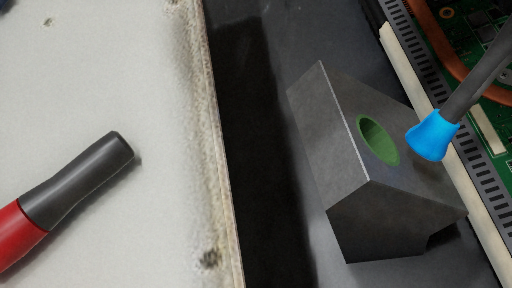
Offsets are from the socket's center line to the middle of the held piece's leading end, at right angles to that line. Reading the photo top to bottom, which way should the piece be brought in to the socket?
Toward the top
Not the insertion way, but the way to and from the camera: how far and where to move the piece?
4.4 mm closer to the camera
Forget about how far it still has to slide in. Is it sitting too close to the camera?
No
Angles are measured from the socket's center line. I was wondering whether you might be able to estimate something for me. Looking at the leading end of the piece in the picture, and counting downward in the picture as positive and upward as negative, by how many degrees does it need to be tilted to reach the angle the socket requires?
-15.4°
